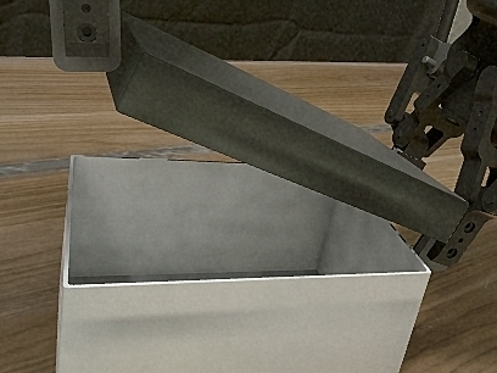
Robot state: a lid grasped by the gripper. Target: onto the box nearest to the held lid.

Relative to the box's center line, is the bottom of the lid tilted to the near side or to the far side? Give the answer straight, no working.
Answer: near side

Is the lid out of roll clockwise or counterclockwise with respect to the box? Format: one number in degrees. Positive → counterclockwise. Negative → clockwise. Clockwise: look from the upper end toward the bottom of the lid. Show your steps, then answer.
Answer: Across its bottom, its midline runs from (104, 73) to (389, 195)
Matched to the box, that would run from (104, 72) to (390, 196)
So it's rolled about 1° counterclockwise
Final answer: 1

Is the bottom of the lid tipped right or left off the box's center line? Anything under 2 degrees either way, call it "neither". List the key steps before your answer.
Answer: Bottom at (267, 143)
20 mm back along its center line: (286, 106)
If it were straight, that would be at (275, 104)
The difference has a component of 11.8 px right
At about 2.11 px/mm, that's 11.8 / 2.11 = 5.6 mm
Its upper end leans asin(5.6 / 20) = 16° that way, so its bottom points left
Final answer: left

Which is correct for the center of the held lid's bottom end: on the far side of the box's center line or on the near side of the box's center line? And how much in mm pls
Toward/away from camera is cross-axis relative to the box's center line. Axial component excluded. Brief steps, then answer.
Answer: Bottom at (267, 143), box at (242, 210)
Gap along the axis ≈ 34.4 mm
Pushed straight on, it lands at (255, 204)
Its miss has a component of 8.1 px to the far side
Scale that way ≈ 0.98 px/mm
Offset = 8.1 / 0.98 = 8.3 mm
Final answer: far side, 8.3 mm

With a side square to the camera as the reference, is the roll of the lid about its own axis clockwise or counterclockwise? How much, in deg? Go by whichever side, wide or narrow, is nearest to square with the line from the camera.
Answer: counterclockwise, 25 degrees

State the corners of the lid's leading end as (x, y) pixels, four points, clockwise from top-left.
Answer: (97, 47), (346, 159), (448, 244), (115, 111)

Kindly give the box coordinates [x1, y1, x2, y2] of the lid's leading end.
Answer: [97, 47, 448, 244]

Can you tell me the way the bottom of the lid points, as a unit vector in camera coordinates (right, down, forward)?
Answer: [-0.47, 0.87, 0.13]

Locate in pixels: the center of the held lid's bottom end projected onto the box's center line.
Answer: (255, 147)

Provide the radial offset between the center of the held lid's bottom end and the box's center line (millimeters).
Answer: 9.9 mm
